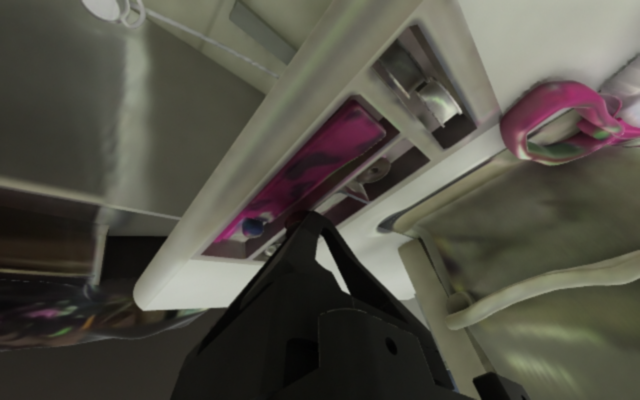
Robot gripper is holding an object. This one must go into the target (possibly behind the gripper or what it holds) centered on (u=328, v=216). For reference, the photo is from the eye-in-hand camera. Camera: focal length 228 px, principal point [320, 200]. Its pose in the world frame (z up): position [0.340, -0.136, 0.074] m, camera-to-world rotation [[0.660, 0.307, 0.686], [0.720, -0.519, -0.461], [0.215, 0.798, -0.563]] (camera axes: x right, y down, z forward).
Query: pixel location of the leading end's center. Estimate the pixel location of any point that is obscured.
[301, 222]
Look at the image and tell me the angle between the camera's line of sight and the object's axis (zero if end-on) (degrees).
47.7
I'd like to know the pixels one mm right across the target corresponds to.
1.5
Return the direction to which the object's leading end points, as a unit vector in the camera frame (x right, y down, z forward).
[-0.21, -0.66, 0.72]
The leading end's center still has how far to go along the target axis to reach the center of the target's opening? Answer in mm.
4.0 mm
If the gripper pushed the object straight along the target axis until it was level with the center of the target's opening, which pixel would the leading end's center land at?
[300, 216]
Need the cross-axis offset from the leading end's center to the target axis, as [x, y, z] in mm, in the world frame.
[17.5, 9.3, 0.0]
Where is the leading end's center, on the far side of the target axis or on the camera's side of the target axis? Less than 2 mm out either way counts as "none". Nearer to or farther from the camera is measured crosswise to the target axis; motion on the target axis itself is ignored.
Camera's side
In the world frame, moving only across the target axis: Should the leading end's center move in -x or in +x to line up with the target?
+x
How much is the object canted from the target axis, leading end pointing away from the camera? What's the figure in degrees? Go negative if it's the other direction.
12.3
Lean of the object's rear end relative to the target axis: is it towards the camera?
Yes
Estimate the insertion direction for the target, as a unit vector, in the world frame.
[0.00, 0.00, -1.00]
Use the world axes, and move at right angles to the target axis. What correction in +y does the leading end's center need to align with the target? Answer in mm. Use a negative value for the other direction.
9.3
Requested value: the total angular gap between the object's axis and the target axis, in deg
12.4
